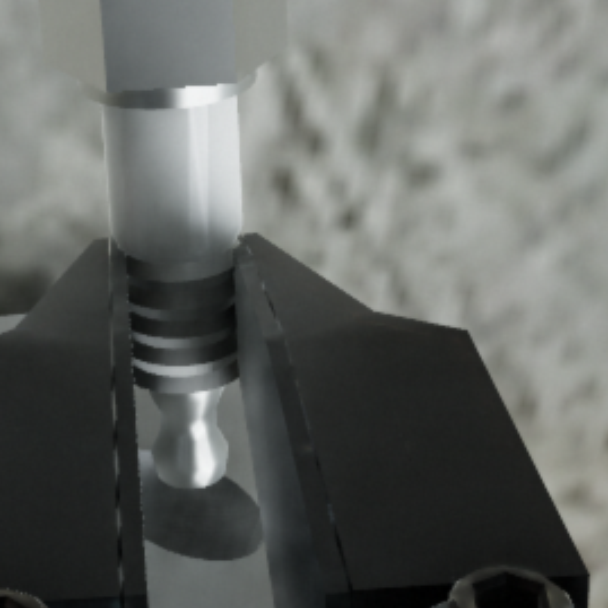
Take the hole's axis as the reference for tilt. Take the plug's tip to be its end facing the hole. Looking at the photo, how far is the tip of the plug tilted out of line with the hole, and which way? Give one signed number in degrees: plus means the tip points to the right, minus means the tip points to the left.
20.7°
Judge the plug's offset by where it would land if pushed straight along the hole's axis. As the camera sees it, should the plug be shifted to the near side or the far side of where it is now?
the far side
